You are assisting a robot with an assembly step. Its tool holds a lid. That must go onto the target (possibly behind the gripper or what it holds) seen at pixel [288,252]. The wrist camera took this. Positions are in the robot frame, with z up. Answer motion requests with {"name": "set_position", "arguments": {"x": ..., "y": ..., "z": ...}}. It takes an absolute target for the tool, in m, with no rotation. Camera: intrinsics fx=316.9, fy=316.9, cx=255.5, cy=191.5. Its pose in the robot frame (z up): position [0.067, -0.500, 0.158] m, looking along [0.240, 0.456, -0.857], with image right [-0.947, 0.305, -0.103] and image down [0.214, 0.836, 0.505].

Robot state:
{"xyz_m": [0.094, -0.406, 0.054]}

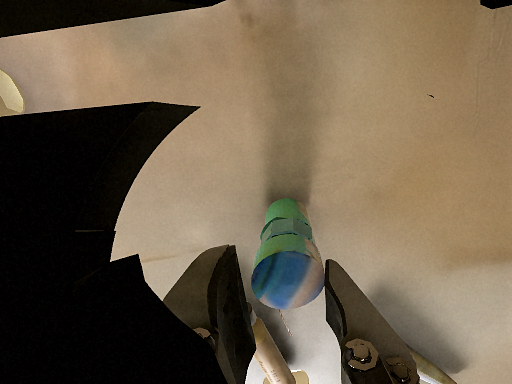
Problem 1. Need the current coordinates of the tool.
[0.094, -0.406, 0.054]
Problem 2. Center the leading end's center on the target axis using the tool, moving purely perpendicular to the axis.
{"name": "set_position", "arguments": {"x": 0.095, "y": -0.402, "z": 0.054}}
